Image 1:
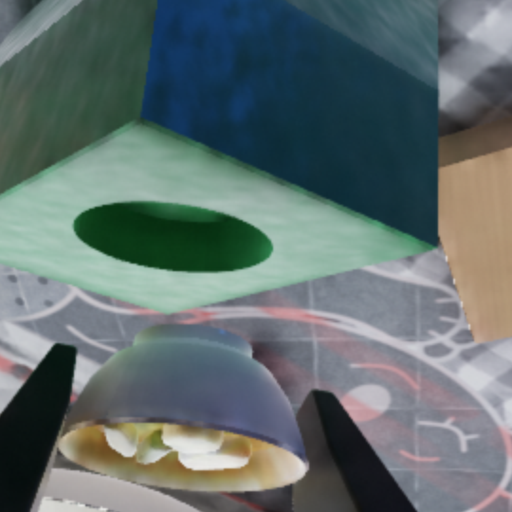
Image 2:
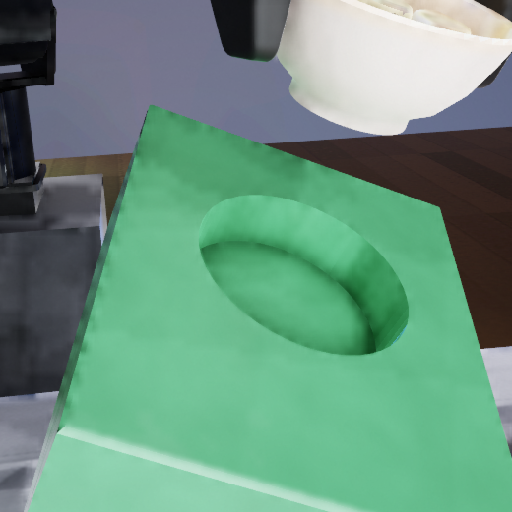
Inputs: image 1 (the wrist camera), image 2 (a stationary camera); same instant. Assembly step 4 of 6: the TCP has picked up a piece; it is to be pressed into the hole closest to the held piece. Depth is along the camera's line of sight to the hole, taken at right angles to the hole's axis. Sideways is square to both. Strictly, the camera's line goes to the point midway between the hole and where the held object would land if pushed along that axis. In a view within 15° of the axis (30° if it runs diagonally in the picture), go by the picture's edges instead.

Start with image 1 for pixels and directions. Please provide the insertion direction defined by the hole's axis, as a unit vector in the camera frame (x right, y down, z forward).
[0.11, -0.92, 0.37]

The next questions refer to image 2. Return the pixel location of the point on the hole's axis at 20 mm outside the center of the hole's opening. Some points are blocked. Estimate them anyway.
[357, 180]

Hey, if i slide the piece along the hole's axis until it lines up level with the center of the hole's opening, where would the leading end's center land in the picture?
[289, 213]

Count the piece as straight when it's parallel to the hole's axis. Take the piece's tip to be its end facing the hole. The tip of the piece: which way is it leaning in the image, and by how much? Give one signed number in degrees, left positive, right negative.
-6.6°

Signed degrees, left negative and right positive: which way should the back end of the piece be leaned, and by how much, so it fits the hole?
+6.6°

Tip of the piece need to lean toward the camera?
No

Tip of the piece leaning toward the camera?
Yes

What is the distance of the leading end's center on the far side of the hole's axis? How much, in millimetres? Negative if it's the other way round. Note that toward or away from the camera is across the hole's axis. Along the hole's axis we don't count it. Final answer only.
13.6

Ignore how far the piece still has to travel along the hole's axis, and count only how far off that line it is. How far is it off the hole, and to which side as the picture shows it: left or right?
7.6 mm to the left

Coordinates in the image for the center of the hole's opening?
[305, 267]

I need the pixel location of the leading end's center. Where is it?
[347, 106]

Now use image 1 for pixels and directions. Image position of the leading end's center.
[193, 347]

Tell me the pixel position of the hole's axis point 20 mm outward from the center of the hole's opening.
[160, 336]

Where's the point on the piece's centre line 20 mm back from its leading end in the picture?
[181, 459]

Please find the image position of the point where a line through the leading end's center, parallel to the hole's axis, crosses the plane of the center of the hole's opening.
[207, 219]

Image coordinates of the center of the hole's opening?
[172, 240]
